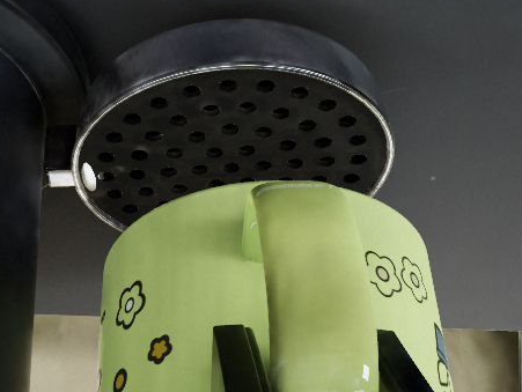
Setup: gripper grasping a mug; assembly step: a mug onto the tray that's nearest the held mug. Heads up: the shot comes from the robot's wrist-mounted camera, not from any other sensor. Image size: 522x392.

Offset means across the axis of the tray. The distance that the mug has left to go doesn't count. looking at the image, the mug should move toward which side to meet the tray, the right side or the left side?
the left side
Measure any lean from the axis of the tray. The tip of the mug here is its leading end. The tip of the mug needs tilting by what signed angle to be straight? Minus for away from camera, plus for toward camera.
+4°
